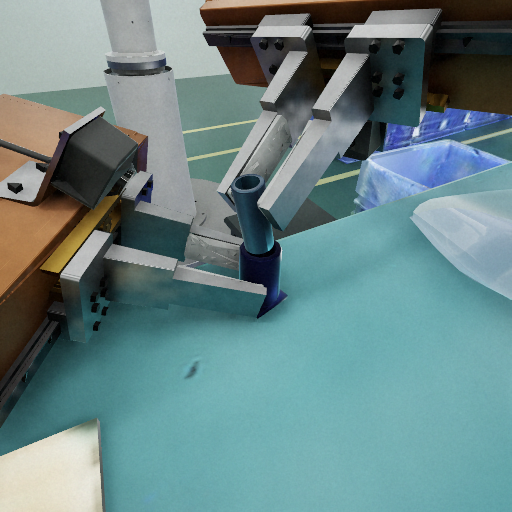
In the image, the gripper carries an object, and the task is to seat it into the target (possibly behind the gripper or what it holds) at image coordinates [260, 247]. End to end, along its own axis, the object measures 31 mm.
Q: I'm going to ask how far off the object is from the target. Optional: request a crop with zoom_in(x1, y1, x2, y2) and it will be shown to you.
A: zoom_in(180, 170, 320, 310)
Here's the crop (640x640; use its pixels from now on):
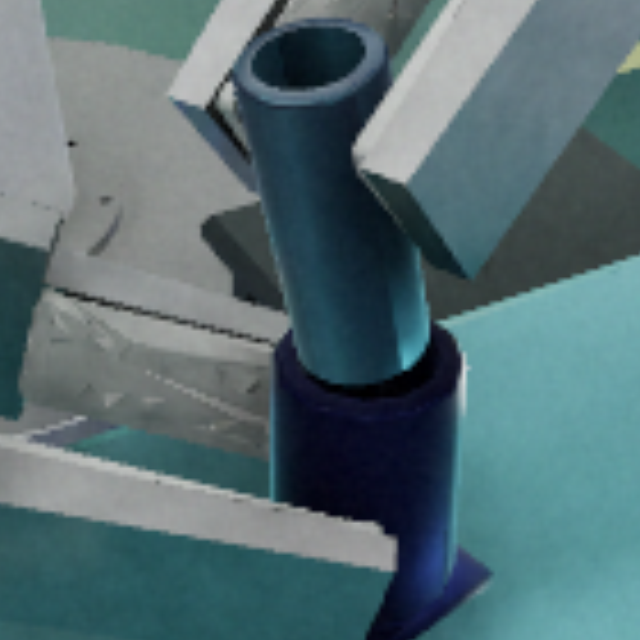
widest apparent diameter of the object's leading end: 134 px
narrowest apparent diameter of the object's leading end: 91 px
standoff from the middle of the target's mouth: 4.5 mm

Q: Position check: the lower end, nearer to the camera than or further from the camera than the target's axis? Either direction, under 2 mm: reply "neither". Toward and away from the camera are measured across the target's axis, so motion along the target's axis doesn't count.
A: nearer

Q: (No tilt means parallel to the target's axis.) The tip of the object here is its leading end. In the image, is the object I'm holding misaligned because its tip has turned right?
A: Yes

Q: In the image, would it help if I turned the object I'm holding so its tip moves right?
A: No
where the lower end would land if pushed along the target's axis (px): (362, 378)
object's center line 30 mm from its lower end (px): (310, 68)
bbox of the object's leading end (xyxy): [297, 295, 429, 389]

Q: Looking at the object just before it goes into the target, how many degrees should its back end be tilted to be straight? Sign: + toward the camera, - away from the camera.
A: -6°
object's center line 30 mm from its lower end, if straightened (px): (369, 46)
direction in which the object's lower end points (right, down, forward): [0.15, 0.69, 0.70]
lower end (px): (363, 341)
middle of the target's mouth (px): (368, 353)
